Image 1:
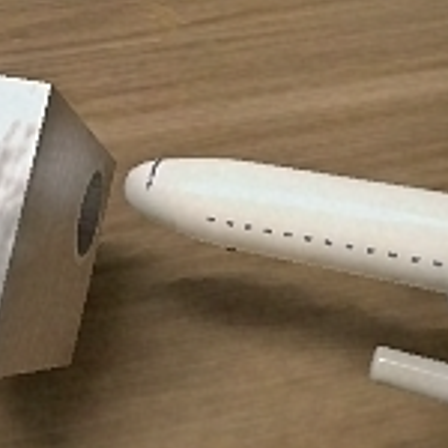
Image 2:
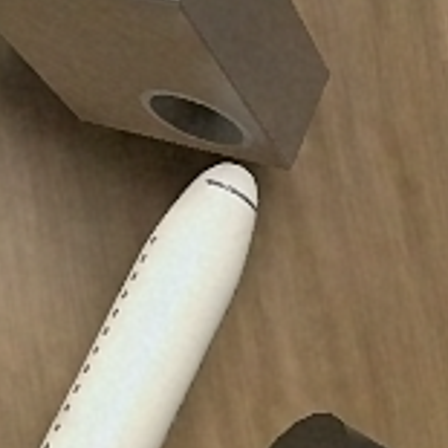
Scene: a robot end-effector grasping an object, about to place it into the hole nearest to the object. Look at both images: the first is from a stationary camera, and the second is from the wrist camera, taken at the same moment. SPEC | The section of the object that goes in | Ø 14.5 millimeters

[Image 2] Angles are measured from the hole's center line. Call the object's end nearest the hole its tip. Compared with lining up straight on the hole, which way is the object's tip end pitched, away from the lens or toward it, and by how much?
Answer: Away from the lens, 5°
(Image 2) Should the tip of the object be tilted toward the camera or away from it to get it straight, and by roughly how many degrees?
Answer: Toward the camera, 5°
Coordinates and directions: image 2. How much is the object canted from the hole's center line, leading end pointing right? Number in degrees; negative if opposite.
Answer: 3
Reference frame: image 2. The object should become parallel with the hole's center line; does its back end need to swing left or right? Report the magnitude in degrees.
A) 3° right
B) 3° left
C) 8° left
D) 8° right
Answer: A
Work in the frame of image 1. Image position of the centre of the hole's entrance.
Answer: (90, 213)
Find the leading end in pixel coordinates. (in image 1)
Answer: (123, 183)
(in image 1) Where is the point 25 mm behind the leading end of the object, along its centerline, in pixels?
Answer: (258, 209)
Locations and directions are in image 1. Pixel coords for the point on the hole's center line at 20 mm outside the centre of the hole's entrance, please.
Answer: (200, 236)
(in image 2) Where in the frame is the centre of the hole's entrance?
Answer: (196, 120)
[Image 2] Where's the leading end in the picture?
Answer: (240, 166)
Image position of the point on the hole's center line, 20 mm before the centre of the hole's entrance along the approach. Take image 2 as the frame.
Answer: (147, 234)
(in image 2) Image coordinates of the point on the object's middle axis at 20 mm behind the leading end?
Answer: (187, 275)
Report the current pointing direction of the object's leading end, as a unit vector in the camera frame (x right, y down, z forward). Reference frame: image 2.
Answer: [0.43, -0.85, 0.29]
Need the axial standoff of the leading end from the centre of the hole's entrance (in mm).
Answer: 3.6
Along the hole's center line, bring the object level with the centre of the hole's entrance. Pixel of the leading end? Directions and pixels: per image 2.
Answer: (248, 146)
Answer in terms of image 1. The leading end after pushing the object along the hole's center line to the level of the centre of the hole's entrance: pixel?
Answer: (105, 180)
